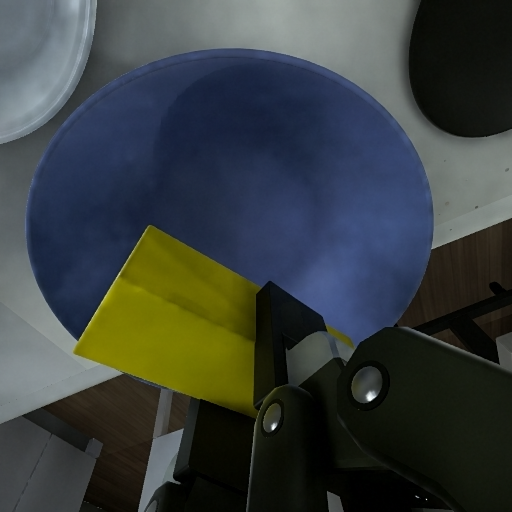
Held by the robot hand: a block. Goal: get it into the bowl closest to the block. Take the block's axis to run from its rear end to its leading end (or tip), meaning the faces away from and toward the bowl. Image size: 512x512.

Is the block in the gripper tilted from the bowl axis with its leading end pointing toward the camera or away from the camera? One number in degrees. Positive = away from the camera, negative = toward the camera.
2

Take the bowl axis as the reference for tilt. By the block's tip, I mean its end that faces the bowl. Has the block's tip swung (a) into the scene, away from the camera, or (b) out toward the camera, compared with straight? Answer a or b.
a

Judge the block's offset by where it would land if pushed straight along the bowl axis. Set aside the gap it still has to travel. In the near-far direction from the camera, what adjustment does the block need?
Move it farther from the camera.

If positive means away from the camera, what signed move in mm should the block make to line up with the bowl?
+8.6 mm
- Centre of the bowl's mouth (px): (241, 283)
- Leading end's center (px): (242, 314)
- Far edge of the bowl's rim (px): (247, 395)
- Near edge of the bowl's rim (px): (227, 56)
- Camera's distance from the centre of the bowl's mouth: 13.0 cm
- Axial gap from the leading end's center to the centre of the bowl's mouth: 29.0 mm
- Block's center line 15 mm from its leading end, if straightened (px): (244, 349)
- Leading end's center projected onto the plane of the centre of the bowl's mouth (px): (239, 267)
